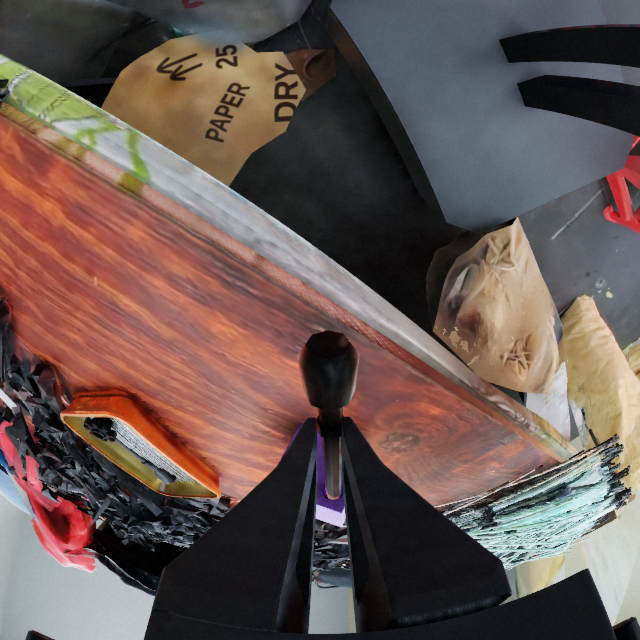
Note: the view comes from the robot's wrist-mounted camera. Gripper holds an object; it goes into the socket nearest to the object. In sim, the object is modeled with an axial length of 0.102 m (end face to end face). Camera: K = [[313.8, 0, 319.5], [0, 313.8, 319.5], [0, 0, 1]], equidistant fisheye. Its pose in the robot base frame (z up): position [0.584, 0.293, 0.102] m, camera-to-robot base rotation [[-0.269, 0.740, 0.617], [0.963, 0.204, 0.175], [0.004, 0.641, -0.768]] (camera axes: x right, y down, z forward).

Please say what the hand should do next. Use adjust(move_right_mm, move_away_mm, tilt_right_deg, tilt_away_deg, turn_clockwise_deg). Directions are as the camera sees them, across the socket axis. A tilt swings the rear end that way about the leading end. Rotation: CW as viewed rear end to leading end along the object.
adjust(-0.1, 2.9, -1, -4, 0)

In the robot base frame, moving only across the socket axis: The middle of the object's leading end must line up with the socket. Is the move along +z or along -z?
-z

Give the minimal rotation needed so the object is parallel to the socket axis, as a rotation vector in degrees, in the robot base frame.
[-1, 4, 0]

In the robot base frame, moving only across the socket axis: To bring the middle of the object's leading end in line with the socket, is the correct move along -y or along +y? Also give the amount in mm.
-y, 0.2 mm

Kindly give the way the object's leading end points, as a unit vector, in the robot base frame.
[0.95, 0.31, 0.08]

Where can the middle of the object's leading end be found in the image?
(333, 493)

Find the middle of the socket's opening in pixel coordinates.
(333, 490)

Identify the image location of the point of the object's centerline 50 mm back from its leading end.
(331, 445)

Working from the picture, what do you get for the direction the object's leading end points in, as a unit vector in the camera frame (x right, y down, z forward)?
[0.05, 0.81, 0.58]

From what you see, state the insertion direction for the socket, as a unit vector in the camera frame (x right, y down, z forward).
[0.05, 0.77, 0.64]

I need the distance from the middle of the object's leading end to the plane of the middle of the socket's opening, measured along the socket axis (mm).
3.5 mm

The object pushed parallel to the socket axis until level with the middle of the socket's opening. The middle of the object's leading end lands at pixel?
(333, 495)

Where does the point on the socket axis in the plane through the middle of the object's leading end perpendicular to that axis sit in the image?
(333, 488)
